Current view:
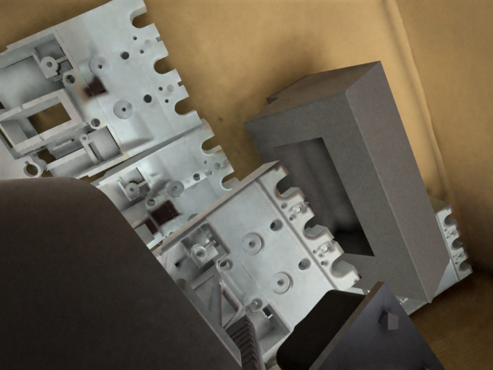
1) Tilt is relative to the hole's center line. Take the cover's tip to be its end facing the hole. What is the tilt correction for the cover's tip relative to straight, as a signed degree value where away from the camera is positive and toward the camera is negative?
+23°
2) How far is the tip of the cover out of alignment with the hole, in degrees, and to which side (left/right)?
10 degrees, right
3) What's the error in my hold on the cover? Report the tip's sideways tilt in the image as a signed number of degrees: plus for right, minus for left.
10°
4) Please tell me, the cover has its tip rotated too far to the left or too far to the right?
Too far to the right.
